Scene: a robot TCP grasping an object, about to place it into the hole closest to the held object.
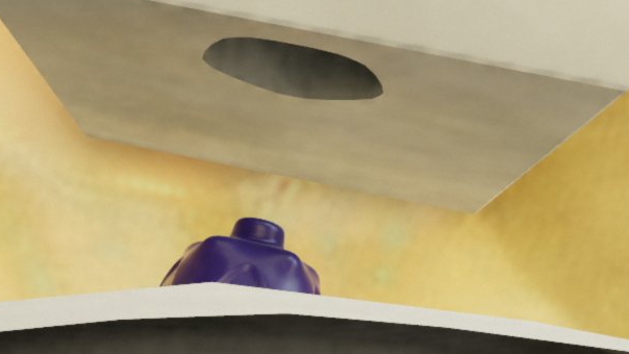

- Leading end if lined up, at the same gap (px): [260, 222]
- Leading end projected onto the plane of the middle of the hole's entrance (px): [294, 68]
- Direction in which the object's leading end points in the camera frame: [0.23, -0.97, 0.05]
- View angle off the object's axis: 79°

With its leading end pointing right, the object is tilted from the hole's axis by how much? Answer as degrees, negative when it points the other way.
1
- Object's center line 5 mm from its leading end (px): [253, 255]
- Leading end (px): [261, 220]

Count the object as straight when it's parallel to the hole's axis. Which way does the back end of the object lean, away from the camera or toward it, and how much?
Toward the camera, 3 degrees.

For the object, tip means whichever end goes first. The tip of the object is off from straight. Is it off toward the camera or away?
away

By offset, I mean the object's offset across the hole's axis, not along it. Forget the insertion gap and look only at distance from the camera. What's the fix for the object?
Move it away from the camera.
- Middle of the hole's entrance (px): [292, 71]
